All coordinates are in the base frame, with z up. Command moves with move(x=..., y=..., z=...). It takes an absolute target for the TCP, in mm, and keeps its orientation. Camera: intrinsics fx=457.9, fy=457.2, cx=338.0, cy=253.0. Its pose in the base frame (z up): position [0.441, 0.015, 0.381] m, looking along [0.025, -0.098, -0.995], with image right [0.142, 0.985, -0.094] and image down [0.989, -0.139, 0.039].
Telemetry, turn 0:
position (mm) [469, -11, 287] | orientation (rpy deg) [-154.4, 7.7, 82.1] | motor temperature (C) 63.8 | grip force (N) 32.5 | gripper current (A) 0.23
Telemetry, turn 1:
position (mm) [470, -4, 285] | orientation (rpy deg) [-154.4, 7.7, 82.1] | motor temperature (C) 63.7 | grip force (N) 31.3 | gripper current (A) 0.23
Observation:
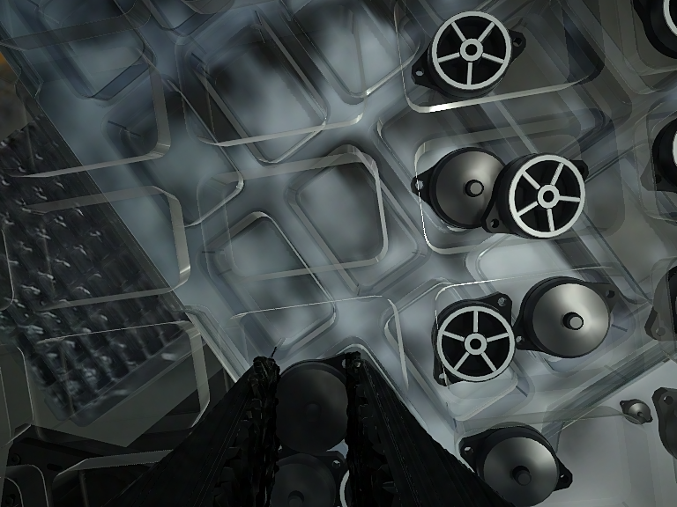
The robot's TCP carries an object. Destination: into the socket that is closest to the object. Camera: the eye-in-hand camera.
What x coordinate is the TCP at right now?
470
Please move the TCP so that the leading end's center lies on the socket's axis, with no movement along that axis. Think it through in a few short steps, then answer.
Now at [470, -4, 285]
Move by [-8, 1, 0]
x: 470 - 8 = 462
y: -4 + 1 = -3
z: 285 + 0 = 285
=> move(x=462, y=-3, z=285)
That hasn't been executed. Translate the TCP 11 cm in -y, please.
move(x=470, y=-114, z=285)
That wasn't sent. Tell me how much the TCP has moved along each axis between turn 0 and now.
[1, 7, -2]
